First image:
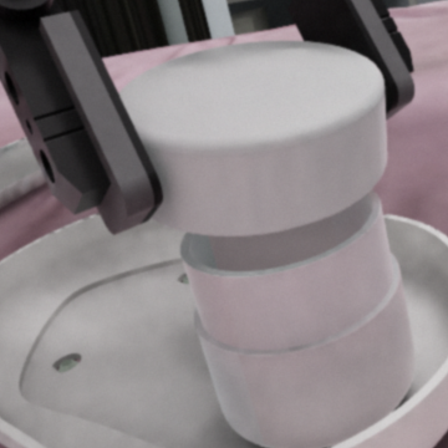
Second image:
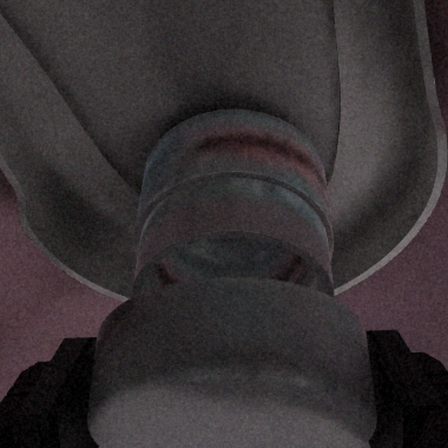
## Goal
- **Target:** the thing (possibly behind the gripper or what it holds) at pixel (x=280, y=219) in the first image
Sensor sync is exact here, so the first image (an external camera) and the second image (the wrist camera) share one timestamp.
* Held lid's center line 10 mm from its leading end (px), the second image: (232, 392)
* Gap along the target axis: 13.5 mm
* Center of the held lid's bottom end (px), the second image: (231, 346)
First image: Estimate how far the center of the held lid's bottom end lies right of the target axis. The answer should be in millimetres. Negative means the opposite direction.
-1.2
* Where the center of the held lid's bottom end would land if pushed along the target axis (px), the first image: (274, 217)
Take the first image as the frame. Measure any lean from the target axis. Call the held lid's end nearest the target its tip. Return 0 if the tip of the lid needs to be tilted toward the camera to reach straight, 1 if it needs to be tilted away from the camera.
0
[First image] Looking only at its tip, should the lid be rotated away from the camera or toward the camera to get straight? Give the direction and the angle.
Toward the camera, 9°
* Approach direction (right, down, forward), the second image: [0.01, -0.68, 0.74]
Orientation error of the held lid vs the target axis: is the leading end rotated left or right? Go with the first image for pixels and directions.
Left
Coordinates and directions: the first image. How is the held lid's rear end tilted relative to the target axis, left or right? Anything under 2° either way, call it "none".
Right
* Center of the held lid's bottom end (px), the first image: (260, 162)
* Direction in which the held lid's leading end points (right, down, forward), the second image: [-0.01, -0.80, 0.60]
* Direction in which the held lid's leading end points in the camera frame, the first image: [0.06, 0.89, 0.45]
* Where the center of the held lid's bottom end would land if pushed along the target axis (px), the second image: (232, 297)
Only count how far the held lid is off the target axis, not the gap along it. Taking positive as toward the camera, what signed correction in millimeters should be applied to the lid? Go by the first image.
+2.2 mm
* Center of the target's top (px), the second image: (233, 304)
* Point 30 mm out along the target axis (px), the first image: (249, 92)
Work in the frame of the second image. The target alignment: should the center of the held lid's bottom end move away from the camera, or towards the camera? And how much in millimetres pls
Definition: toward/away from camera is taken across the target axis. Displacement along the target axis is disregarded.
2.5 mm away
